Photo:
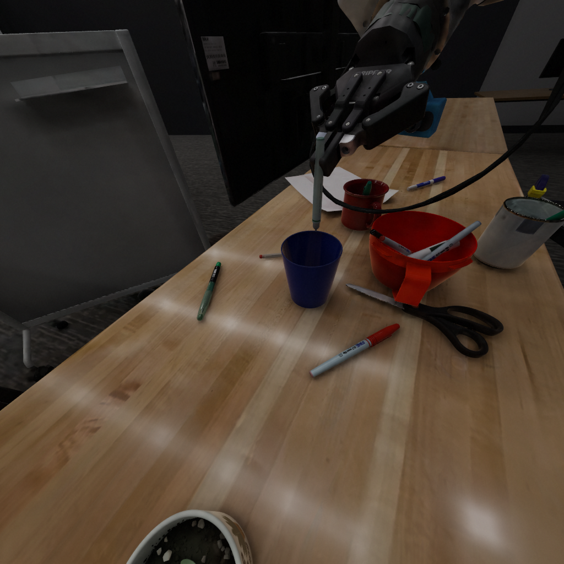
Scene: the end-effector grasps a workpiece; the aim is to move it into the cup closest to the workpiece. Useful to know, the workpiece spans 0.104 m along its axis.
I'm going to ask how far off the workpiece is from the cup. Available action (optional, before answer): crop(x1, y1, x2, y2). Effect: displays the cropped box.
crop(260, 190, 380, 310)
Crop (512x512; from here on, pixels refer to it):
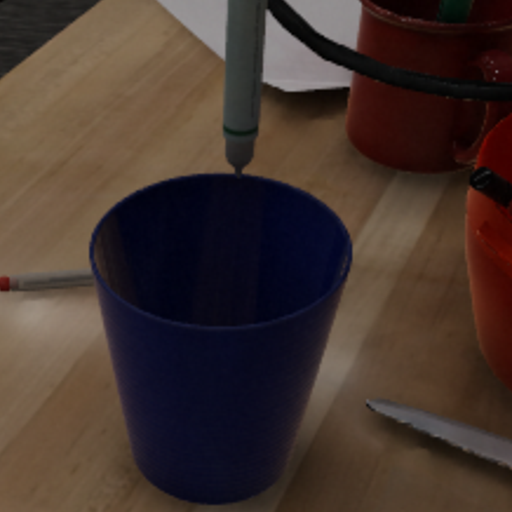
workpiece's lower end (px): (238, 177)
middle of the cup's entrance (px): (218, 243)
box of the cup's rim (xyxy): [94, 174, 347, 325]
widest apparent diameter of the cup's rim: 254 px
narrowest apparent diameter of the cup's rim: 151 px
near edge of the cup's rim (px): (213, 326)
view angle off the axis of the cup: 54 degrees
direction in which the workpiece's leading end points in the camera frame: [0.07, 0.70, 0.71]
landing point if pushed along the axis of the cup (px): (235, 224)
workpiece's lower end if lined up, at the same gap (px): (220, 196)
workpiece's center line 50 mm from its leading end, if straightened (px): (247, 14)
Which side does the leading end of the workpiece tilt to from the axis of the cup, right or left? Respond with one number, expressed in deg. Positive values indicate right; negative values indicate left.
0
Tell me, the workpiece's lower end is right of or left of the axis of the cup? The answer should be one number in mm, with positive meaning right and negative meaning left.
5.0
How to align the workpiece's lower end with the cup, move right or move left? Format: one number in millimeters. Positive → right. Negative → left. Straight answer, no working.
-5.0
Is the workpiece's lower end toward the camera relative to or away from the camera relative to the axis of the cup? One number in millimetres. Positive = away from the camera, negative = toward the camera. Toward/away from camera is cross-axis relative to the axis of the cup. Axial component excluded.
10.5
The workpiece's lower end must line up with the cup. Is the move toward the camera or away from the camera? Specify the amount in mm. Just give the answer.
toward, 10.5 mm
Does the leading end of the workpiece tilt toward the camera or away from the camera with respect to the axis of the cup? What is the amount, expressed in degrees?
0 degrees
